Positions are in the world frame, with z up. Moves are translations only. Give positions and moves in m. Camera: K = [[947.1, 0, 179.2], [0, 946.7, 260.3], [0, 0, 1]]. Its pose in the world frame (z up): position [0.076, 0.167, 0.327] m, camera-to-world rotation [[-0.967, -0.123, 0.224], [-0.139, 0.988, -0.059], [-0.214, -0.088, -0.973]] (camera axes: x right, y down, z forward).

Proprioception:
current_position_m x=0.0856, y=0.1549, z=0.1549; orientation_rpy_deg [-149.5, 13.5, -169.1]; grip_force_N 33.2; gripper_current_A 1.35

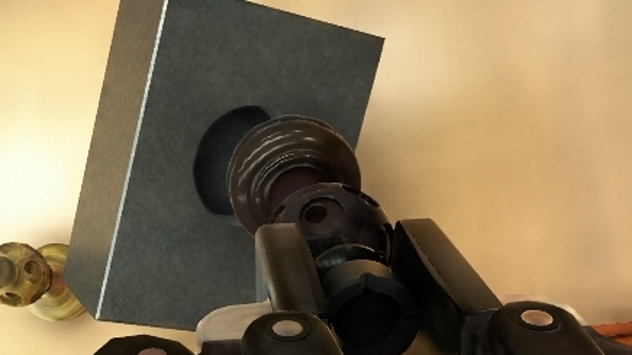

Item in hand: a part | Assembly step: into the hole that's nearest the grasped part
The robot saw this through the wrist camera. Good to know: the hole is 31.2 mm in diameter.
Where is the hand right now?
x=0.0856, y=0.1549, z=0.1549

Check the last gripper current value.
1.35 A

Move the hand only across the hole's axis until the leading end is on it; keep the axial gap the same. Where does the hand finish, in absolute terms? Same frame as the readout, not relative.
x=0.0868, y=0.1564, z=0.1552
